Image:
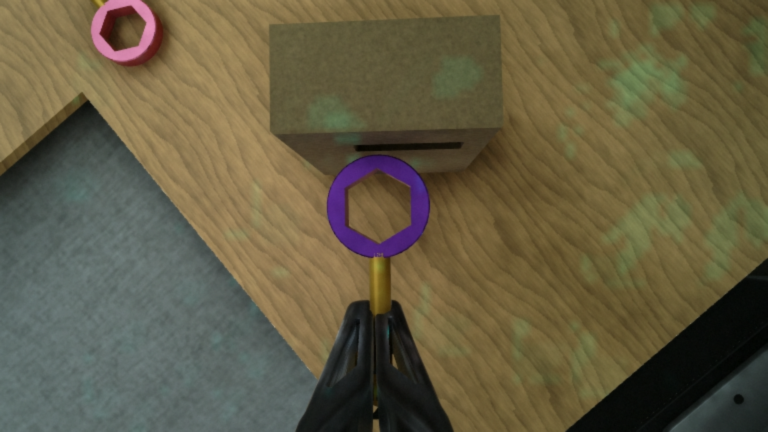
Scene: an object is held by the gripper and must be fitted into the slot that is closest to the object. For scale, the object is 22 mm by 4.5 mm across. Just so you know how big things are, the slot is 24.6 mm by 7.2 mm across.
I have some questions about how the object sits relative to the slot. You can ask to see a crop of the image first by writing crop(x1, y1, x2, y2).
crop(250, 40, 560, 350)
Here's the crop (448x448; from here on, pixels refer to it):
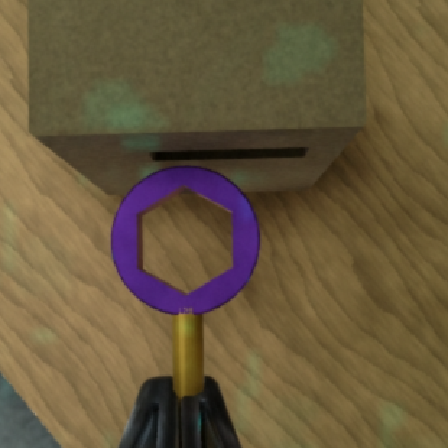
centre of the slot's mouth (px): (228, 154)
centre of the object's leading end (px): (185, 167)
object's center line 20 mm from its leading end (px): (186, 301)
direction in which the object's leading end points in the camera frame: [-0.01, -1.00, 0.02]
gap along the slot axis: 3 mm
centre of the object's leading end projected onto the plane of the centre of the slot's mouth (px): (184, 148)

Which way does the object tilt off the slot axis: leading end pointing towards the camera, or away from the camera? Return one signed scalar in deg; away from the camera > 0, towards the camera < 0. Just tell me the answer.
-2

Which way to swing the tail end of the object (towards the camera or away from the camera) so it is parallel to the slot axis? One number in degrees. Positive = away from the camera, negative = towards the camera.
-2

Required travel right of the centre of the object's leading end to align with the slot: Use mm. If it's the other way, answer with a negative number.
7

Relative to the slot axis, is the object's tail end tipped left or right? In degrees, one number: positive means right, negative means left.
0

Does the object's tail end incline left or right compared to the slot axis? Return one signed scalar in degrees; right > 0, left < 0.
0

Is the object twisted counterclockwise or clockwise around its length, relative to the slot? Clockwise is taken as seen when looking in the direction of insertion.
counterclockwise

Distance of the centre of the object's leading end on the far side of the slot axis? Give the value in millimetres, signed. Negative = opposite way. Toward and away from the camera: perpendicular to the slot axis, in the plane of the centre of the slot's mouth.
-5

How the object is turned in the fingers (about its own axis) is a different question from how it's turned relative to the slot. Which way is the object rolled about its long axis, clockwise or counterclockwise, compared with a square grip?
counterclockwise
